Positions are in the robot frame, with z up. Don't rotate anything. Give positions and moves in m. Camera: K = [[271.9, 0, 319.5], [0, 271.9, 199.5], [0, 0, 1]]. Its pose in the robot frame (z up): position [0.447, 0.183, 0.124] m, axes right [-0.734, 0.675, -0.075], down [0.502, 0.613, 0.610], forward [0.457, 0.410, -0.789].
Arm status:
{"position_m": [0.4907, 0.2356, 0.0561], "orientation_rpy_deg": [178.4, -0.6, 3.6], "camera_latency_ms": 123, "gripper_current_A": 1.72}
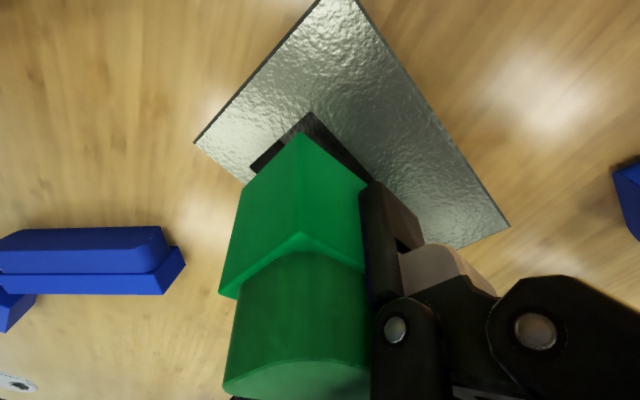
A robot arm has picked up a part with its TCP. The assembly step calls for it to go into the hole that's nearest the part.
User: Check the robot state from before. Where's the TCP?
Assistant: [0.4907, 0.2356, 0.0561]
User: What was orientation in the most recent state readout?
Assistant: [178.4, -0.6, 3.6]
